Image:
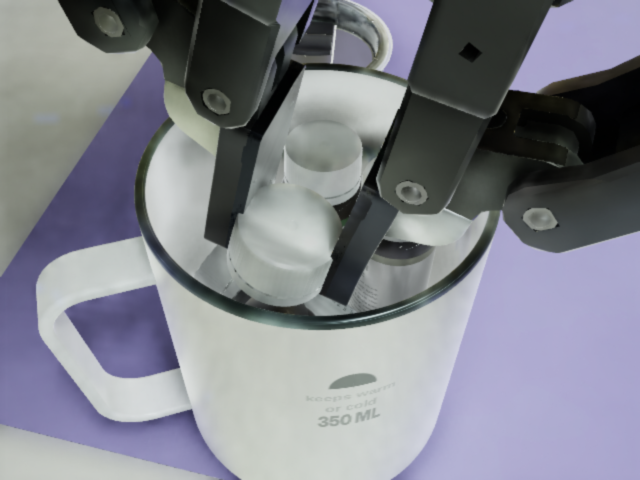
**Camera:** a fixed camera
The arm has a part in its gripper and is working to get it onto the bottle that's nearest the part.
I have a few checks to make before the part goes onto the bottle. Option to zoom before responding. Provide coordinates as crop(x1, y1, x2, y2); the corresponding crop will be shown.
crop(180, 230, 370, 420)
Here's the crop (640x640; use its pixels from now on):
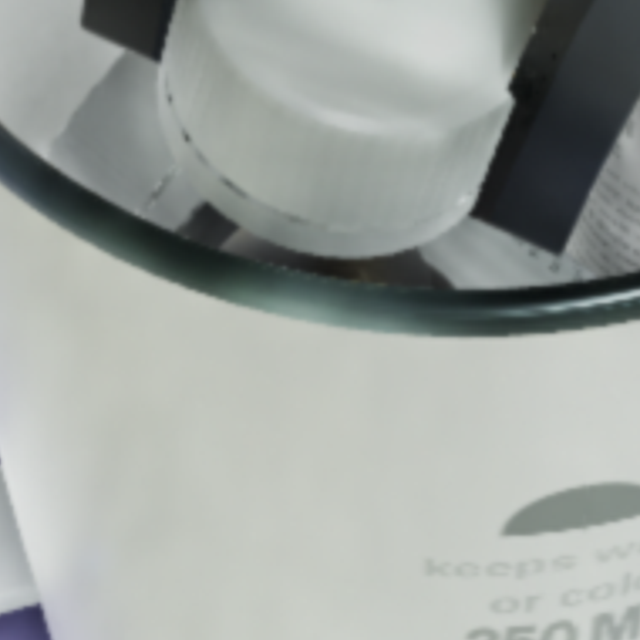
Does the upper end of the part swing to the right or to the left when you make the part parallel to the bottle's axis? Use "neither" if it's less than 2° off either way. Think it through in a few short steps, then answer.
Bottom at (331, 107)
10 mm back along its center line: (363, 14)
If it were straight, that would be at (325, 1)
The difference has a component of 37.2 px to the right
At about 17.16 px/mm, that's 37.2 / 17.16 = 2.2 mm
Its upper end leans asin(2.2 / 10) = 13° that way, so its bottom points to the left
Final answer: left
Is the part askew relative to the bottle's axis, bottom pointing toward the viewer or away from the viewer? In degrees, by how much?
away, 6°
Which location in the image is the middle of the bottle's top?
(316, 296)
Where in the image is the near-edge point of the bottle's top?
(322, 398)
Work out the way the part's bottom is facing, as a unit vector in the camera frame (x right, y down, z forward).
[-0.24, 0.57, 0.79]
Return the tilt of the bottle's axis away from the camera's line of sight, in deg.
34°
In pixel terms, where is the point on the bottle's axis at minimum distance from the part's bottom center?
(302, 104)
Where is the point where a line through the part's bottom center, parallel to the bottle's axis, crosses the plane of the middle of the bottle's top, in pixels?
(342, 299)
